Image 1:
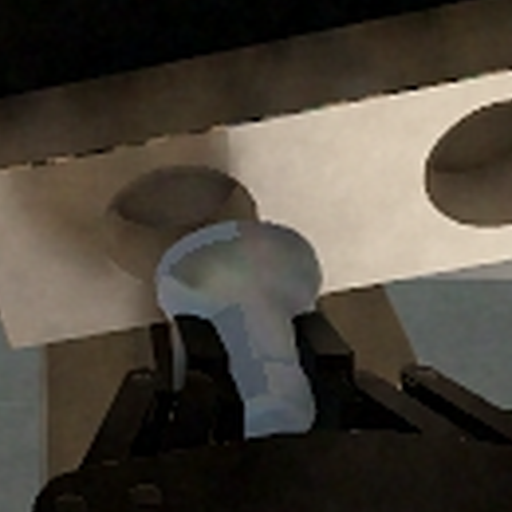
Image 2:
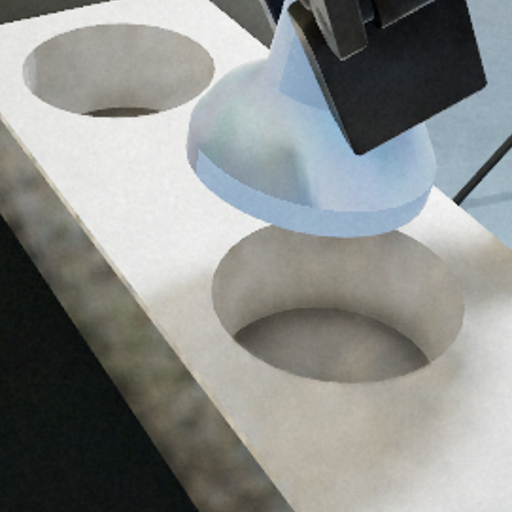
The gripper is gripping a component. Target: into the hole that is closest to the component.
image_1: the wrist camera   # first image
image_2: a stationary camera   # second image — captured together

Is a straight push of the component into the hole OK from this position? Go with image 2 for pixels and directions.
No. Tilt the component's tail end 8 degrees to the left and 4 degrees toward the viewer, pivoting on its leading end. Move the component 6.2 mm to the right and 7.7 mm toward the viewer. Then slide it straight in.
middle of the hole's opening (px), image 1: [179, 227]
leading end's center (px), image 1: [236, 272]
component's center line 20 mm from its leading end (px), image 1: [256, 359]
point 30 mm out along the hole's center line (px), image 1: [202, 331]
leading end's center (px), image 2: [308, 163]
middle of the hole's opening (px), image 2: [337, 291]
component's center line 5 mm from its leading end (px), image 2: [315, 132]
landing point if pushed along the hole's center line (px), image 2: [299, 255]
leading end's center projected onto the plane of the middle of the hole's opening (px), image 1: [221, 218]
